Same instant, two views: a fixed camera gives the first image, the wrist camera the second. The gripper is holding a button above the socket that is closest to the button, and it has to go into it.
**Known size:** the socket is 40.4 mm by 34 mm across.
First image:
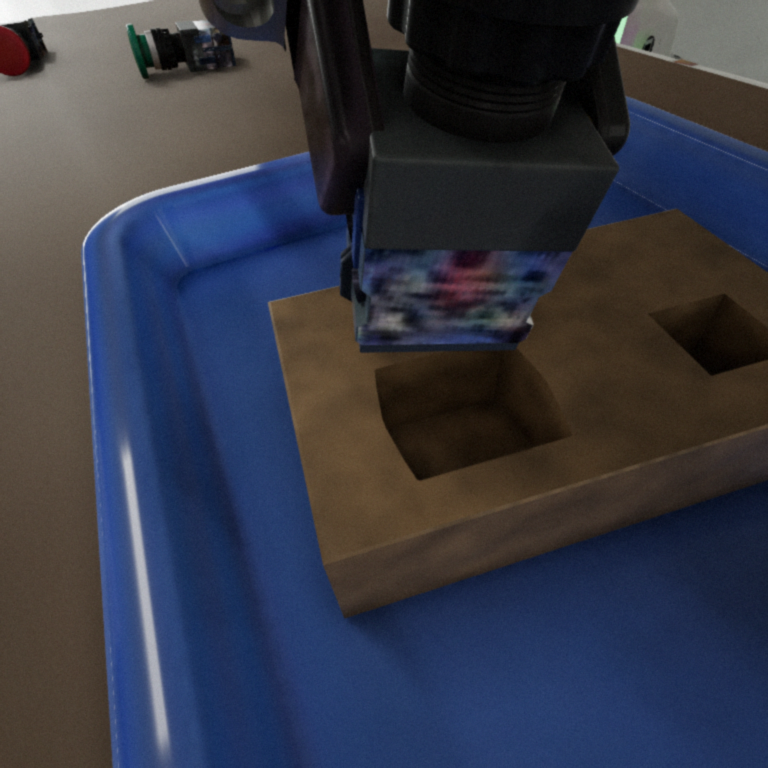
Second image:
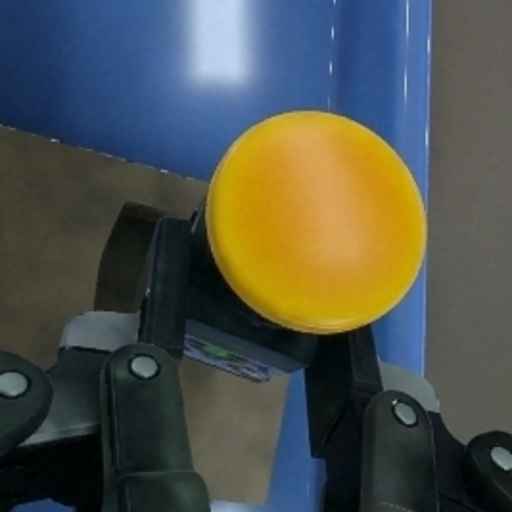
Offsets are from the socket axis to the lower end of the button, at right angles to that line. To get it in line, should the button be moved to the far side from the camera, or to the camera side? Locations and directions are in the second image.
To the camera side, 4.4 mm.
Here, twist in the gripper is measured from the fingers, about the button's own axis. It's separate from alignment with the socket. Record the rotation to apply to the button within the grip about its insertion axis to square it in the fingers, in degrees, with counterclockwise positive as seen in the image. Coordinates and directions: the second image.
+10°
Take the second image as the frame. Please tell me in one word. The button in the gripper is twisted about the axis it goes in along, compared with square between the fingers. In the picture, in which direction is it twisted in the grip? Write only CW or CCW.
CW
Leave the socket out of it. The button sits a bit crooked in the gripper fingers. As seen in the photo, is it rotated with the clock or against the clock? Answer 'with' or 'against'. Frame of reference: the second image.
with
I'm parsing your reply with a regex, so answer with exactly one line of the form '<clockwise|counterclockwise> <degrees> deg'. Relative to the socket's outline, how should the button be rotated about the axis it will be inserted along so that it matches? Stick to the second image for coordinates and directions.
counterclockwise 10 deg
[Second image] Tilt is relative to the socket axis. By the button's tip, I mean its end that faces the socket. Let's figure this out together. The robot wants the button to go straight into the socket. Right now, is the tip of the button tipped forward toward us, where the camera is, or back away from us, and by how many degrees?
Back away from us, 4 degrees.
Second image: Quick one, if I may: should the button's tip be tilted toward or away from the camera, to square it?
Toward
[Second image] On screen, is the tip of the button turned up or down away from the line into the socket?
down
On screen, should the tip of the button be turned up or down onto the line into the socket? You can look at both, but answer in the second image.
up
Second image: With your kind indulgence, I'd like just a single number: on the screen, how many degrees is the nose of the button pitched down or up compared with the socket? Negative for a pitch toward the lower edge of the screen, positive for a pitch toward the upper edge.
-12°
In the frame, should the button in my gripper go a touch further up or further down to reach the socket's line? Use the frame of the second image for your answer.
up
